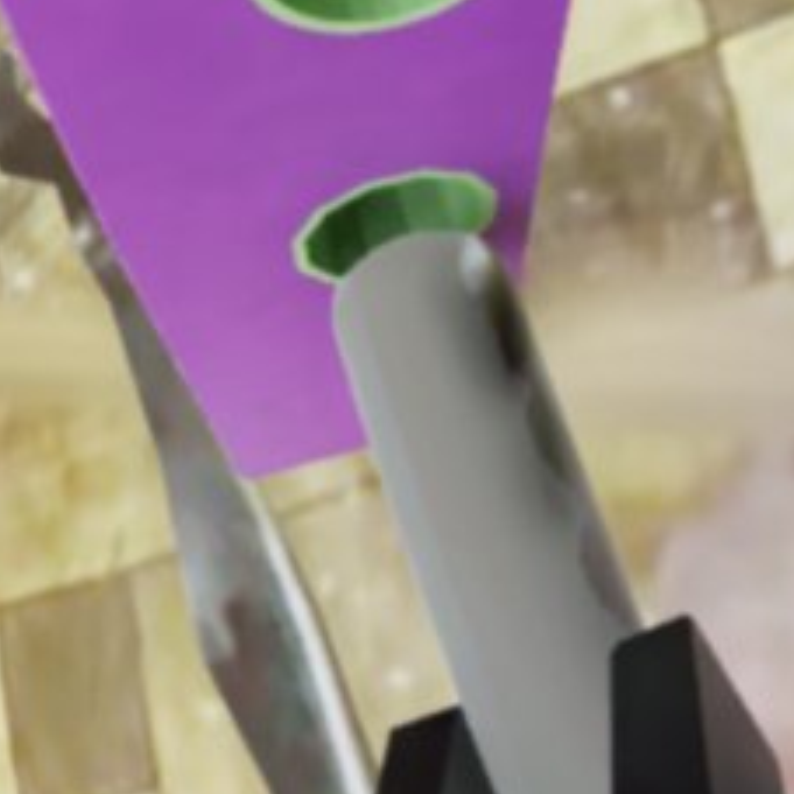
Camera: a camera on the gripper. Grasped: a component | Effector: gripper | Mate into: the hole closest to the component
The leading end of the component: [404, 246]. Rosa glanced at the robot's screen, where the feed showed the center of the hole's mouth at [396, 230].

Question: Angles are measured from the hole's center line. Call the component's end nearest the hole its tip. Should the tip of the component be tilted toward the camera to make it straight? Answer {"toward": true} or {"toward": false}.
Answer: {"toward": false}
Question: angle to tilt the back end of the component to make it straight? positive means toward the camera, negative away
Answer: +4°
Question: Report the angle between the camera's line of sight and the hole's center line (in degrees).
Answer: 63
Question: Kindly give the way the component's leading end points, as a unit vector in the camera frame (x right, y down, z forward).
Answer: [-0.36, -0.89, 0.28]
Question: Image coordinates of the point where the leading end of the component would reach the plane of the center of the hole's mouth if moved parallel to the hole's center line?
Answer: [398, 227]
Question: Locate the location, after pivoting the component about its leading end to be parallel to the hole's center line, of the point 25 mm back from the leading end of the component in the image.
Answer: [473, 464]
